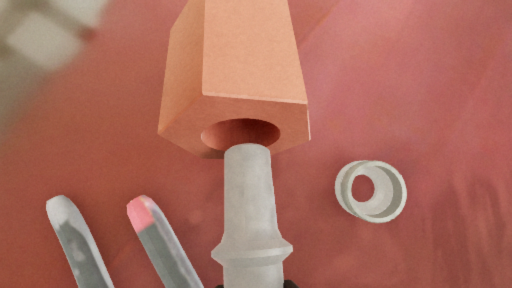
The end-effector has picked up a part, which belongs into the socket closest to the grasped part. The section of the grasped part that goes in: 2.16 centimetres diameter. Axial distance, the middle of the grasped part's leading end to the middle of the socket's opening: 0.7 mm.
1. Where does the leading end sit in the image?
[247, 151]
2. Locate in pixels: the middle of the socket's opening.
[241, 138]
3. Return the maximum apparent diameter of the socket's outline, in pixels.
80 px
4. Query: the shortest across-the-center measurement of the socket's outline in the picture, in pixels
33 px
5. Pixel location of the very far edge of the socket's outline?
[242, 151]
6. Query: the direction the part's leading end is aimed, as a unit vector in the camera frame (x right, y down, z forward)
[-0.07, -0.91, 0.41]
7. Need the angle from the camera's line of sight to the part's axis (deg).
68 deg
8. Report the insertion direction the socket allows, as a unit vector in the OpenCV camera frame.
[-0.07, -0.92, 0.38]
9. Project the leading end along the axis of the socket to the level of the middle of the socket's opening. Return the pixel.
[247, 149]
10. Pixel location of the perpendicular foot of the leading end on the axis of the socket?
[241, 140]
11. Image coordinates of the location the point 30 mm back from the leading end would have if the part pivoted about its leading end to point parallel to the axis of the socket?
[252, 243]
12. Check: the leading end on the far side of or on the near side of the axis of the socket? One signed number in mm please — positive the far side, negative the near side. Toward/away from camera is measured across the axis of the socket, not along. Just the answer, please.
10.5
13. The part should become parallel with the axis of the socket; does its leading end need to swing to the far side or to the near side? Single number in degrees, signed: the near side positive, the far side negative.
2
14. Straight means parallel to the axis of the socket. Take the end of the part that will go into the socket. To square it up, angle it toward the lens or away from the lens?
Toward the lens
